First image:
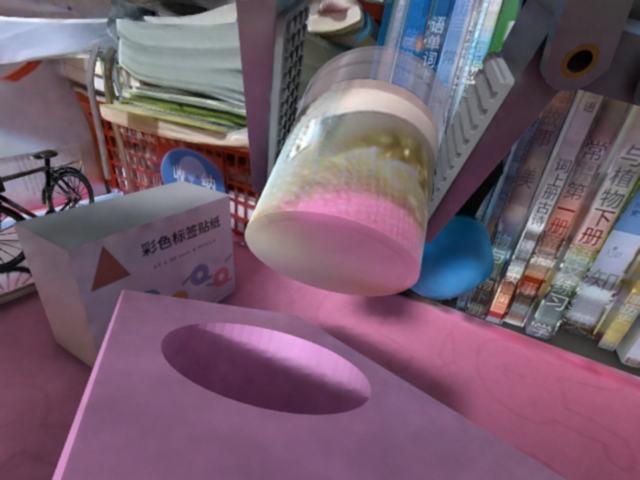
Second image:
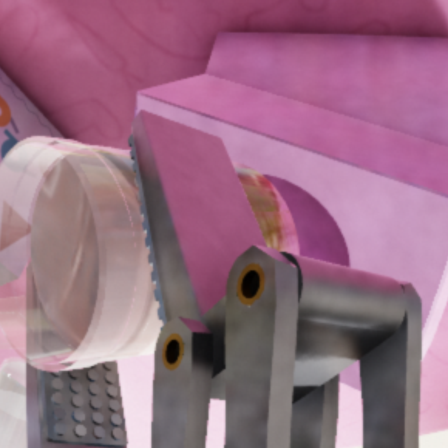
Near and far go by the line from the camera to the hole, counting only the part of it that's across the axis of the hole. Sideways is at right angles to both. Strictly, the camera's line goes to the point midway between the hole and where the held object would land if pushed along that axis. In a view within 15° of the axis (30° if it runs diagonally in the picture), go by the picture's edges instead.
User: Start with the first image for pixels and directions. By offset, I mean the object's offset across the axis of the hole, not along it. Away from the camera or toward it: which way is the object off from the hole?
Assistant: away
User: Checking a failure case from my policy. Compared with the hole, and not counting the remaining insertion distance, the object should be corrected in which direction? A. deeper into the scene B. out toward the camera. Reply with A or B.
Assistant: B
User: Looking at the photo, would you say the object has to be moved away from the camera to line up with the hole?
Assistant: No
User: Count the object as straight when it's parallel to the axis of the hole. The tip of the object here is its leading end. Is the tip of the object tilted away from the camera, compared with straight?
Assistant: No
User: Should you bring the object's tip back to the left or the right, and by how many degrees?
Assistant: The right, 4°
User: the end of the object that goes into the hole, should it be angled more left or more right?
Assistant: right
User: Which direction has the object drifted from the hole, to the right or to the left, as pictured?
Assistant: It has drifted to the right.
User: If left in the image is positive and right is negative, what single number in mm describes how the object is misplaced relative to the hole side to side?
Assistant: -9.1 mm
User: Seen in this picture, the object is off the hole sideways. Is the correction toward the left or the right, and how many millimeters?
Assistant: Toward the left, 9.1 mm
